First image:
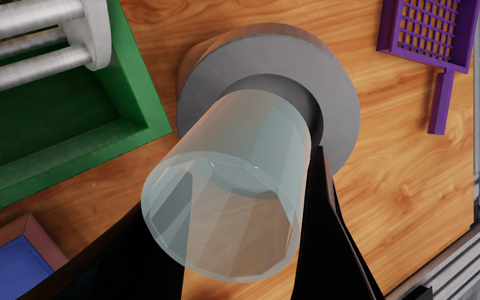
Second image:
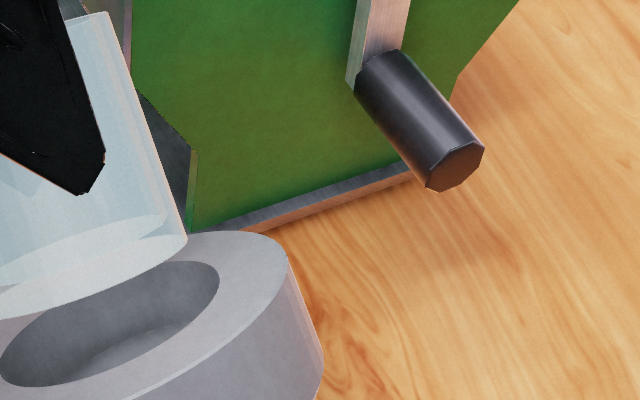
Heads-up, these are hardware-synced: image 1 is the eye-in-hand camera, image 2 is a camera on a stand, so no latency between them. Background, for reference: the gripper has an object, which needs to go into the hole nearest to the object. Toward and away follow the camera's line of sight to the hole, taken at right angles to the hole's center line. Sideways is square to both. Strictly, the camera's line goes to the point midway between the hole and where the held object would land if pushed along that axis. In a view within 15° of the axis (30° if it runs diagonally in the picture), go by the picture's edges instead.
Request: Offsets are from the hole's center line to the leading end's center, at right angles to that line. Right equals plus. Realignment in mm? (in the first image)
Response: 5.3 mm
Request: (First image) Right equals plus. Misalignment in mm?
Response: -5.3 mm
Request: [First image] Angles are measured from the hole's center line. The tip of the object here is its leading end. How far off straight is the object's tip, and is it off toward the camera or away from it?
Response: 2°, away from the camera
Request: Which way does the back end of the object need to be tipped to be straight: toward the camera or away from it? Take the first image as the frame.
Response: The back end needs to be tipped away from the camera.
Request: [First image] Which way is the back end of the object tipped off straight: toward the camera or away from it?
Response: The back end is tipped toward the camera.
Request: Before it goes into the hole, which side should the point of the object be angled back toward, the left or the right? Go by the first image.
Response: It should be angled back toward the left.
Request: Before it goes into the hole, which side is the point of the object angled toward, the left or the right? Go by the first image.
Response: It's angled toward the right.
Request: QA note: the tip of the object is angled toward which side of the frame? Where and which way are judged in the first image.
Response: Right
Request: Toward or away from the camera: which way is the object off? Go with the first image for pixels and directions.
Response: Away from the camera
